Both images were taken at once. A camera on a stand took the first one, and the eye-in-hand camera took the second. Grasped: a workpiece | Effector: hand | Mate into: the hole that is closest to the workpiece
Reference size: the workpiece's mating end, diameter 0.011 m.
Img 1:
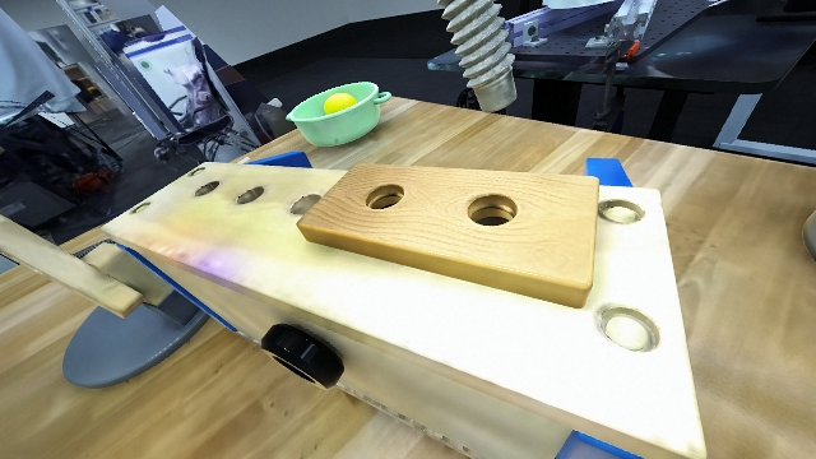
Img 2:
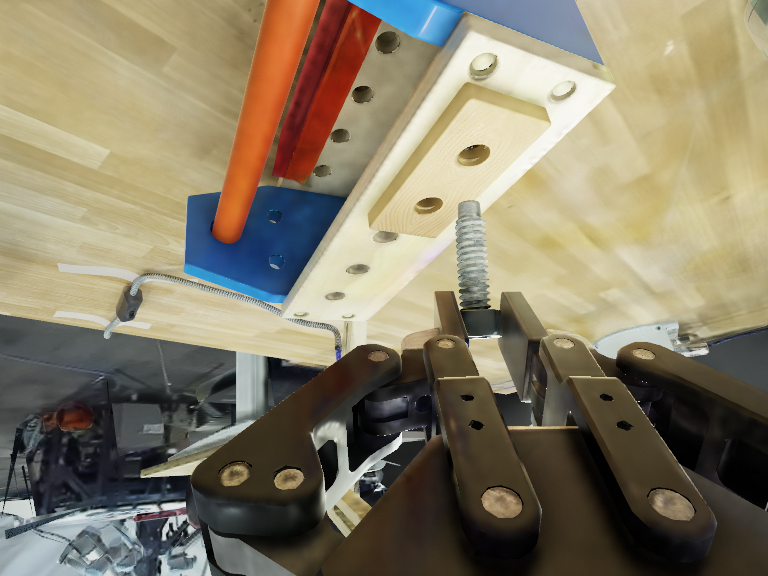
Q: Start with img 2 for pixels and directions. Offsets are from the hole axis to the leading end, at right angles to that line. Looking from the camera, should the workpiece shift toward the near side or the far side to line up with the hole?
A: Far side
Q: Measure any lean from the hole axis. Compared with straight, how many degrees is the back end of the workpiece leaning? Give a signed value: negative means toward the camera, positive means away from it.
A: +12°
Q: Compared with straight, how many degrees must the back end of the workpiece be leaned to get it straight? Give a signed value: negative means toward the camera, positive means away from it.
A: -12°
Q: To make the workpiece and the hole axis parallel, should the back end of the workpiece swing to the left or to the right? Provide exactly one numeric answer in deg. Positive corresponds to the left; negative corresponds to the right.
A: -10
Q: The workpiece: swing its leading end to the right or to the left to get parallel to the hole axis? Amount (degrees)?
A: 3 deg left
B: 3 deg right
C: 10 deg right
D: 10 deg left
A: D
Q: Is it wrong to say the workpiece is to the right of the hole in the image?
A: Yes
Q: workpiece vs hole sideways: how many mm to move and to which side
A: 6.5 mm, right
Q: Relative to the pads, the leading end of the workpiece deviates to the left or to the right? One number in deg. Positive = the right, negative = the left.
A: -1
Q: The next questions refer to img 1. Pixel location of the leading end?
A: (499,105)
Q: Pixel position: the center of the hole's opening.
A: (491,209)
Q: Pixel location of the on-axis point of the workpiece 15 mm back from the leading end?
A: (479,38)
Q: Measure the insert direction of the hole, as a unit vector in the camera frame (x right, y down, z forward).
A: [0.23, 0.72, 0.66]
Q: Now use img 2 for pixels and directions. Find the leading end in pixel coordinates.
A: (468,203)
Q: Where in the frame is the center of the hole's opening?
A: (474,156)
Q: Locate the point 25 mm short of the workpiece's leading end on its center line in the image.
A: (472,267)
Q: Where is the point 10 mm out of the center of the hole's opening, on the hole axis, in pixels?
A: (479,175)
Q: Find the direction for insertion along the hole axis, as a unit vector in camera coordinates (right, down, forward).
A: [-0.13, -0.90, 0.41]
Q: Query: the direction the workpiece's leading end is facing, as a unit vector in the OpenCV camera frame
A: [-0.03, -0.98, 0.17]
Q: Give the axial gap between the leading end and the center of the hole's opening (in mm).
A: 25.3
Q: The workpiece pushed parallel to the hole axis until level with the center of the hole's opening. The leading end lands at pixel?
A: (455,151)
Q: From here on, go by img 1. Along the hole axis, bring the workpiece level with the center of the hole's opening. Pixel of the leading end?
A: (500,189)
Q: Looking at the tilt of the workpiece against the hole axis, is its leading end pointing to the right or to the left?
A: Right
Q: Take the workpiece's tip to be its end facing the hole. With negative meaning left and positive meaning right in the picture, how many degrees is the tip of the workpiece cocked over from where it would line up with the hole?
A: 15°
